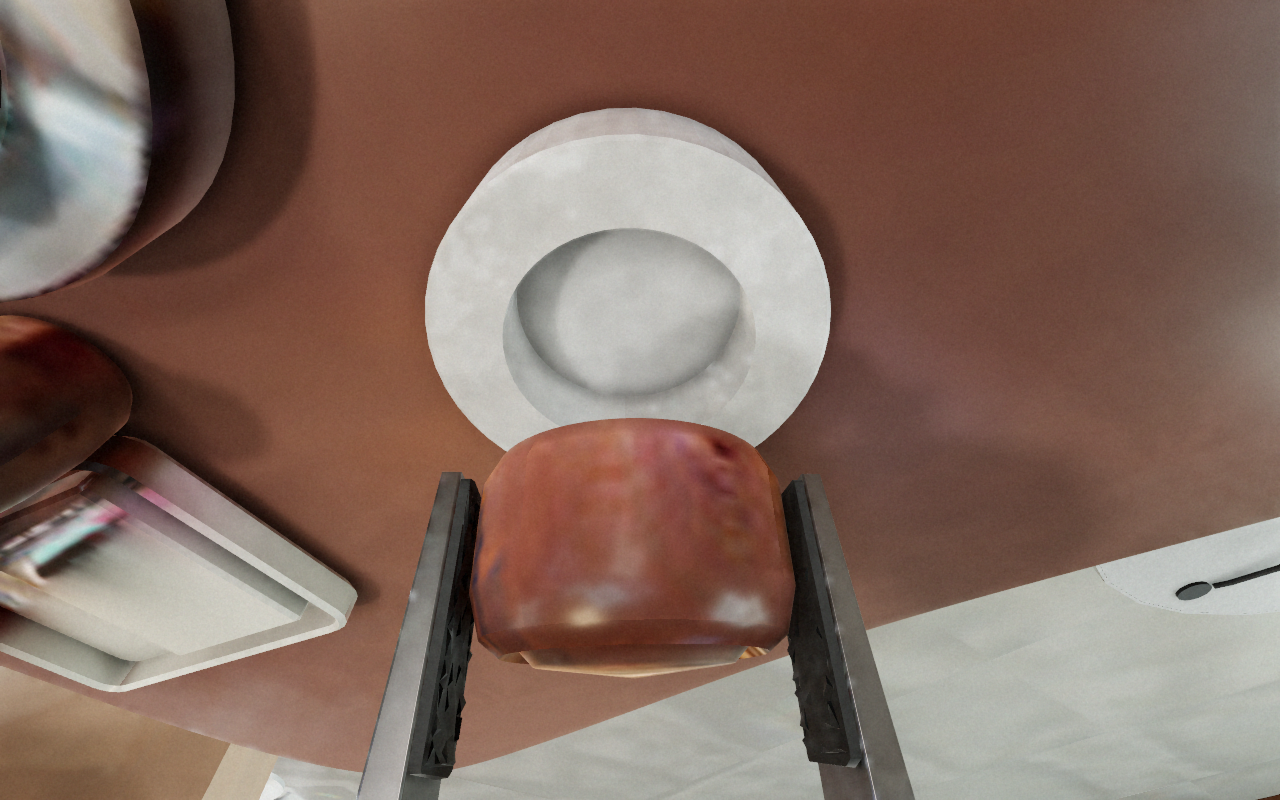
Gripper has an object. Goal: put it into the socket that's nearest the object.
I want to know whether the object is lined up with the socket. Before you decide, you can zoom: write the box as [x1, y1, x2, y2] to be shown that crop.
[260, 10, 960, 710]
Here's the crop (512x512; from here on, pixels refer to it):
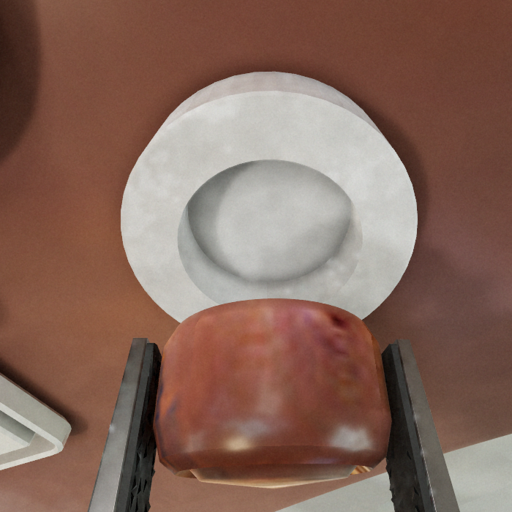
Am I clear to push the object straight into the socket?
No. Tilt the object's tail end 22 deg nearer to the camera, pivoting on its leading end. Move the object 9.7 mm nearer to the camera. Then slide it straight in.
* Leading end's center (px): (271, 342)
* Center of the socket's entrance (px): (270, 249)
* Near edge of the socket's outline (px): (269, 159)
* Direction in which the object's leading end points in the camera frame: [-0.02, -0.87, 0.50]
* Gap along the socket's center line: 40.9 mm
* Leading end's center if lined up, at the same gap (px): (271, 321)
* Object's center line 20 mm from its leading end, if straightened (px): (272, 393)
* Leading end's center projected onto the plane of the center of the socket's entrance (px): (270, 269)
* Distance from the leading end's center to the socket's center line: 9.7 mm
